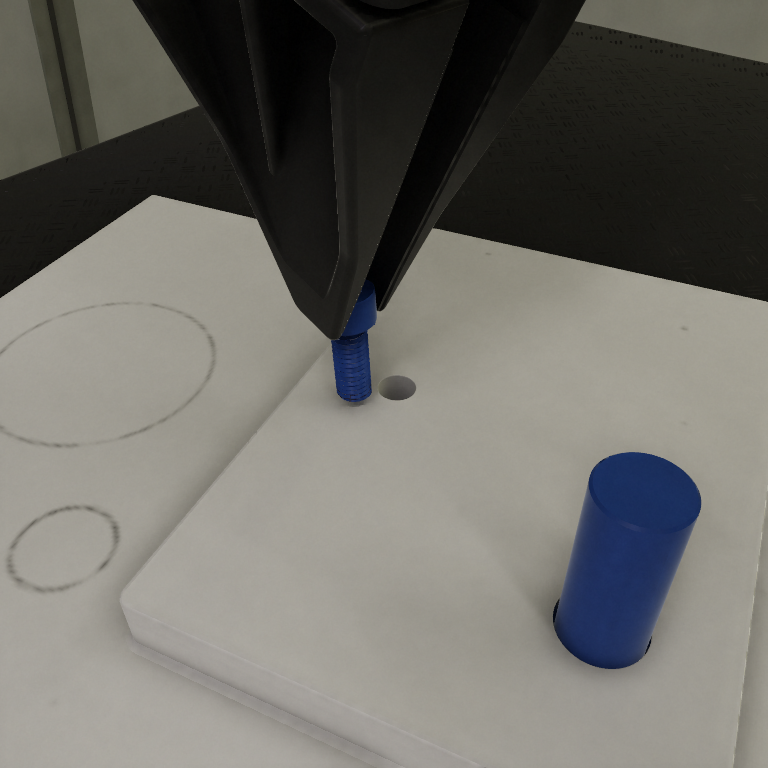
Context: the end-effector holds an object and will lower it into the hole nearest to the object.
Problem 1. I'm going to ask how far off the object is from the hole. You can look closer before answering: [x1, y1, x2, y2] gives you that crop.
[270, 240, 490, 460]
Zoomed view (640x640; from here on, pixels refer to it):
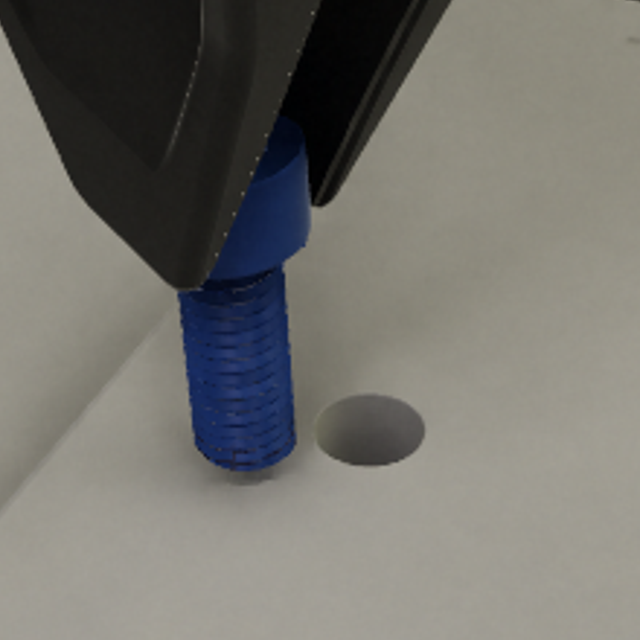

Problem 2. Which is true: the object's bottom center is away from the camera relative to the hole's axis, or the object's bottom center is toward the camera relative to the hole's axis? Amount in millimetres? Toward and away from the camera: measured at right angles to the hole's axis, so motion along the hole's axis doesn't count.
Toward, 4 mm

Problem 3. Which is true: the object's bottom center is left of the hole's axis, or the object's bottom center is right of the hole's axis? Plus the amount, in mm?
Left, 10 mm
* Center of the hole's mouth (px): (368, 428)
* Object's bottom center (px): (245, 439)
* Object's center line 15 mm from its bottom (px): (229, 288)
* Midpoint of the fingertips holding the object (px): (195, 197)
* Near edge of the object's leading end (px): (244, 473)
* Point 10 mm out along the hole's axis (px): (369, 332)
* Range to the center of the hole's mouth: 18.8 cm
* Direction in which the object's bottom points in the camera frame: [0.06, 0.77, 0.63]
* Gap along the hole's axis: 2 mm
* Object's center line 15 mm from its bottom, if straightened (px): (239, 290)
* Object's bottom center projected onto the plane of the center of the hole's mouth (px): (246, 458)
